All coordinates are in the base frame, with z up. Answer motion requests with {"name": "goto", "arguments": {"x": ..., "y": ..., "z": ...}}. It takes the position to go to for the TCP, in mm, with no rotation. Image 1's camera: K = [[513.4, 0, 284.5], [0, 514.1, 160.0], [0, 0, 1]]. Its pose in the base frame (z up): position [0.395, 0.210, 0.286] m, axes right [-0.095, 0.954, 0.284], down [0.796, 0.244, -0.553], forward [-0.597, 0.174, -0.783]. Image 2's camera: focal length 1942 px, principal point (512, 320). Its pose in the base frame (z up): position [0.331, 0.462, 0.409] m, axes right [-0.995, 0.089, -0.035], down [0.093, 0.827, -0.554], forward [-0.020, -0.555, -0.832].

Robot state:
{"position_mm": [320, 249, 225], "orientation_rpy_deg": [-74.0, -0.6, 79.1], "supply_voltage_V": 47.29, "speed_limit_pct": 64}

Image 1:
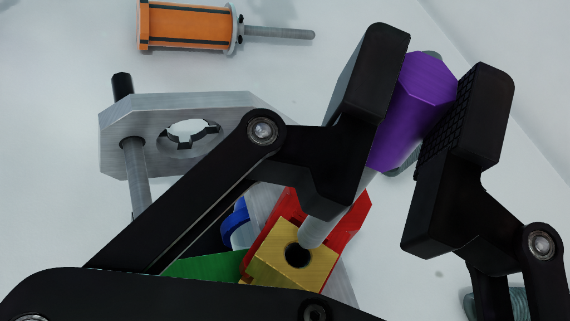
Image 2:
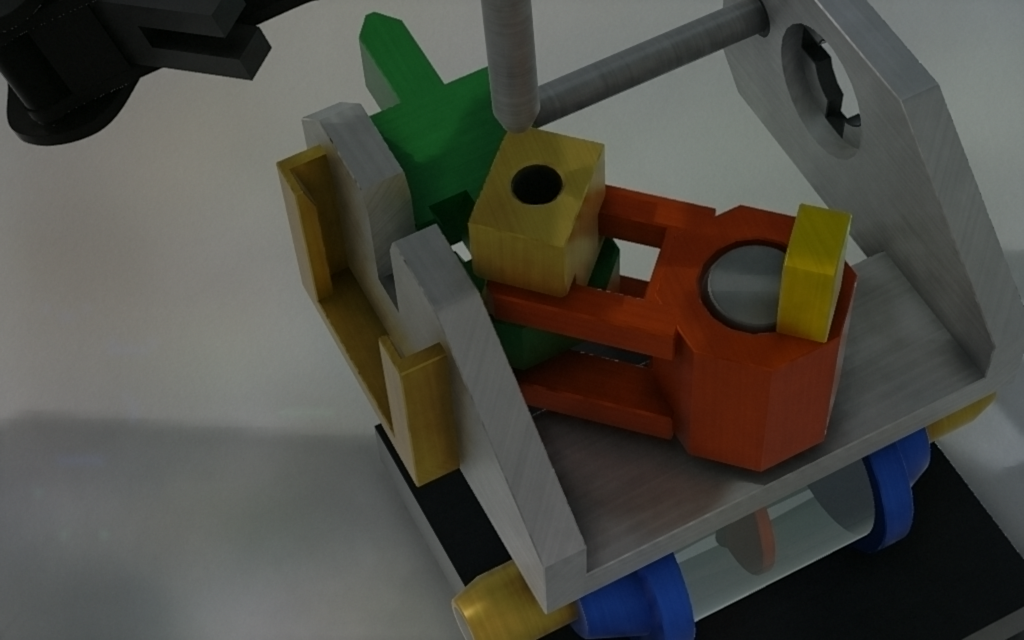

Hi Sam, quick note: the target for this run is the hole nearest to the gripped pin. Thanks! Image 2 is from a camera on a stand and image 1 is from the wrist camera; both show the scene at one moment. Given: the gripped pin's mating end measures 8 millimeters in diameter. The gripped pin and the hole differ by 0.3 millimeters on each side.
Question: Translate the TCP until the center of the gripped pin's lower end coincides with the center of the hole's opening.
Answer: {"name": "goto", "arguments": {"x": 317, "y": 251, "z": 210}}
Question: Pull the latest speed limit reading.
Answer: 64%
